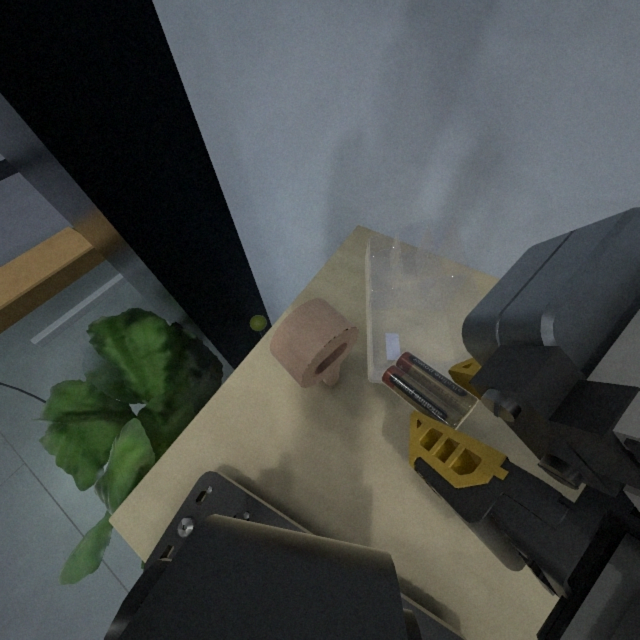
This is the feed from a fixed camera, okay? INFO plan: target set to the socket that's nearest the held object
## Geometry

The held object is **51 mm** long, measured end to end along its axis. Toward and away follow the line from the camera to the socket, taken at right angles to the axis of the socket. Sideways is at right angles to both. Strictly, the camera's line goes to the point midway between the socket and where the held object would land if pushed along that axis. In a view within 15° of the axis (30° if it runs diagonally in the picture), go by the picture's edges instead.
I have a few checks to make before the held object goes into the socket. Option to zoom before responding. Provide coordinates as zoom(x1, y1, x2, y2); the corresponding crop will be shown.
zoom(260, 230, 490, 460)
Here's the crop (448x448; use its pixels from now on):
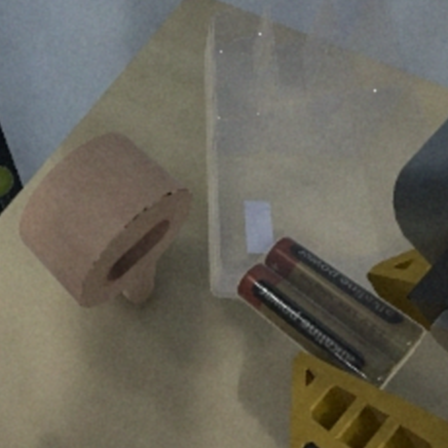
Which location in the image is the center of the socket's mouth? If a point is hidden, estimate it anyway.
[139, 250]
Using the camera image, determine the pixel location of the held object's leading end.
[260, 262]
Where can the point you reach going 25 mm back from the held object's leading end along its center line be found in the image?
[322, 309]
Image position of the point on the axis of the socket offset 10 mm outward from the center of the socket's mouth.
[157, 268]
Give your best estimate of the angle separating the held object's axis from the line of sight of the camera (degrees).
72
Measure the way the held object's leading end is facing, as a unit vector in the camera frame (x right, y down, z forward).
[-0.63, -0.50, 0.59]
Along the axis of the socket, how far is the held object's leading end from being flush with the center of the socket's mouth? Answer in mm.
35.9 mm
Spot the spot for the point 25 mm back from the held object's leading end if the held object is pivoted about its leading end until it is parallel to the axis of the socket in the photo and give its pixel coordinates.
[320, 314]
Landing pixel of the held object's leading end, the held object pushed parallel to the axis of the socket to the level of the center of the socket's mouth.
[185, 197]
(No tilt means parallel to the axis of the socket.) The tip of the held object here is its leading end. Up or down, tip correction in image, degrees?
Up 3°
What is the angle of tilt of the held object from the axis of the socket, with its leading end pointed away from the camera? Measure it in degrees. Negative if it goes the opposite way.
13
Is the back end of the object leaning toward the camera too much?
Yes
